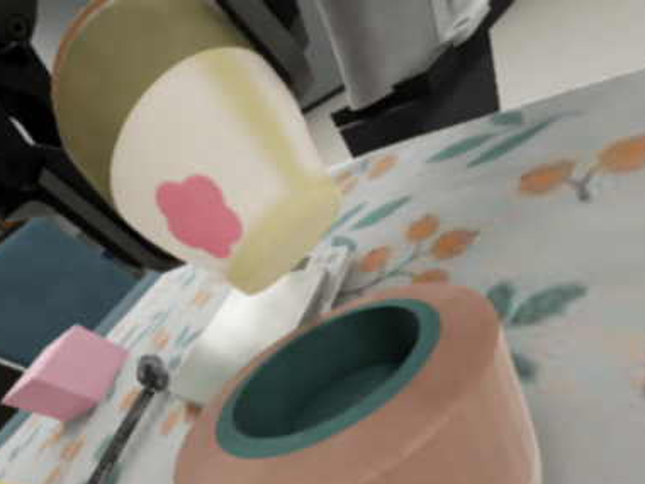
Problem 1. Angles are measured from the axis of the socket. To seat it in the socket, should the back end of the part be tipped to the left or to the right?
right

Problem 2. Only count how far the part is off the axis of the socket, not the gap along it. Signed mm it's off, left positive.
-8.8 mm

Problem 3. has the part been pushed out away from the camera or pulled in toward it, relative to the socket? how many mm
pushed out away from the camera, 11.3 mm

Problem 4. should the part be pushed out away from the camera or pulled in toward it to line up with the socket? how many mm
pulled in toward the camera, 11.3 mm

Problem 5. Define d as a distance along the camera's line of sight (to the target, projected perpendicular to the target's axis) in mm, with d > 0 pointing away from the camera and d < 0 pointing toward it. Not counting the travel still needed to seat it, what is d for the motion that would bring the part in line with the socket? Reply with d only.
-11.3

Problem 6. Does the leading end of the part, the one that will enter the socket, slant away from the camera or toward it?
toward
